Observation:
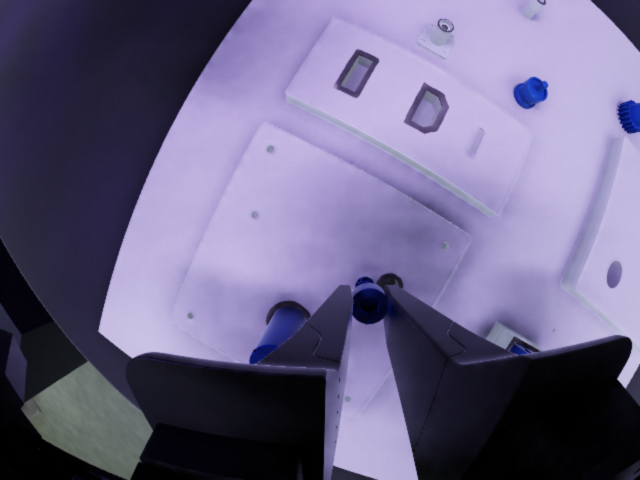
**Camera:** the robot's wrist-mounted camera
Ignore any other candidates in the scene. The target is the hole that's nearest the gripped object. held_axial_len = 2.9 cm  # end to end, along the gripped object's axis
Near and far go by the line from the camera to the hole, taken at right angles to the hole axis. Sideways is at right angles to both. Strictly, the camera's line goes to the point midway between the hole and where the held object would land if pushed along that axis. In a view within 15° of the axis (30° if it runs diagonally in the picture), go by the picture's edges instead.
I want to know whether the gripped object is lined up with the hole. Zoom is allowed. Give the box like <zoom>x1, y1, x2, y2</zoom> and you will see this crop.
<zoom>280, 230, 410, 360</zoom>
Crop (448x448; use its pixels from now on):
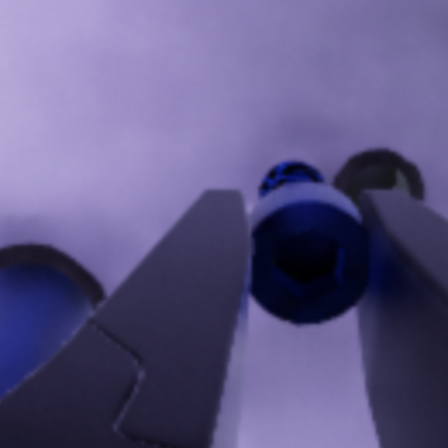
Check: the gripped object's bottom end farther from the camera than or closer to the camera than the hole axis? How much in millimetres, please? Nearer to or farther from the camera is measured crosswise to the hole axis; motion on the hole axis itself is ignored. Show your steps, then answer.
Leading end at (293, 192), hole at (377, 197)
Gap along the axis ≈ 8.1 mm
Pushed straight in, it lands at (287, 176)
Its miss has a component of 61.7 px closer to the camera
Scale that way ≈ 7.33 px/mm
Offset = 61.7 / 7.33 = 8.4 mm
So: 8.4 mm closer
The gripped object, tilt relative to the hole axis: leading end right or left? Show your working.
Leading end at (293, 192)
20 mm back along its center line: (300, 239)
If it were straight, that would be at (311, 239)
The difference has a component of 9.4 px left
At about 9.63 px/mm, that's 9.4 / 9.63 = 1.0 mm
Its rear end leans asin(1.0 / 20) = 3° that way, so its leading end points right
So: right
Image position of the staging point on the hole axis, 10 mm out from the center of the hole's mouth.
(391, 217)
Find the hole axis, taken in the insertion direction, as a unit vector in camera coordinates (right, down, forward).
[0.05, -0.10, 0.99]
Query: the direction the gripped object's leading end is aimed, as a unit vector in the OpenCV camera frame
[0.10, -0.10, 0.99]
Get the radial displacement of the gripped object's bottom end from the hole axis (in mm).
12.4
